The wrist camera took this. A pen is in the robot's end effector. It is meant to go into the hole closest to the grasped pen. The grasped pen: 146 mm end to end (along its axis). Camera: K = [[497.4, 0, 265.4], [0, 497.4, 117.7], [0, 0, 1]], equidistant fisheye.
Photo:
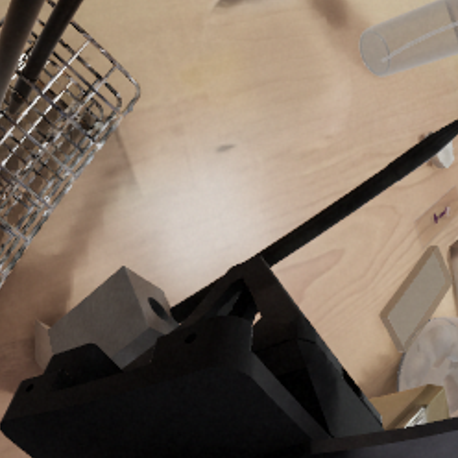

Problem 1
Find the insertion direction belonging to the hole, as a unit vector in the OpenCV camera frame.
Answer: [-0.75, 0.65, -0.07]
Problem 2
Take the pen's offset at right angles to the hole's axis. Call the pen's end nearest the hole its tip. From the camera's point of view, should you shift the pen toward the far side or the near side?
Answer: The near side
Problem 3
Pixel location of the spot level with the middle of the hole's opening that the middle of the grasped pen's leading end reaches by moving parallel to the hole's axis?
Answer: (172, 317)
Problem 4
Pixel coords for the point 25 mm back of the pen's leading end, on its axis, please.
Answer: (225, 285)
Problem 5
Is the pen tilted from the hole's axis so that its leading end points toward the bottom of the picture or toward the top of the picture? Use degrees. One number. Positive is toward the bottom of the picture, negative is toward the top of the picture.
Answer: -8
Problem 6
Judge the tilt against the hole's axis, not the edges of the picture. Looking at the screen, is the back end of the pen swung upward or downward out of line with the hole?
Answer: downward
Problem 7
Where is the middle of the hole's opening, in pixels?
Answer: (158, 309)
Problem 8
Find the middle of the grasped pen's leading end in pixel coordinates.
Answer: (174, 316)
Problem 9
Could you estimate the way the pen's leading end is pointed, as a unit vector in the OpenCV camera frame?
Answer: [-0.83, 0.55, -0.06]
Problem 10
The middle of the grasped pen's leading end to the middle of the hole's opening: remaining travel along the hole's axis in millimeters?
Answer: 1.0 mm
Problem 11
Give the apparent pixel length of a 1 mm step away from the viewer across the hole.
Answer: 0.8
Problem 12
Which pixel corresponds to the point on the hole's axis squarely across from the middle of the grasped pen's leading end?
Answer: (160, 307)
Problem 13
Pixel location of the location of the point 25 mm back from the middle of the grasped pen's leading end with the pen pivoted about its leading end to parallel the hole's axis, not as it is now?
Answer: (220, 278)
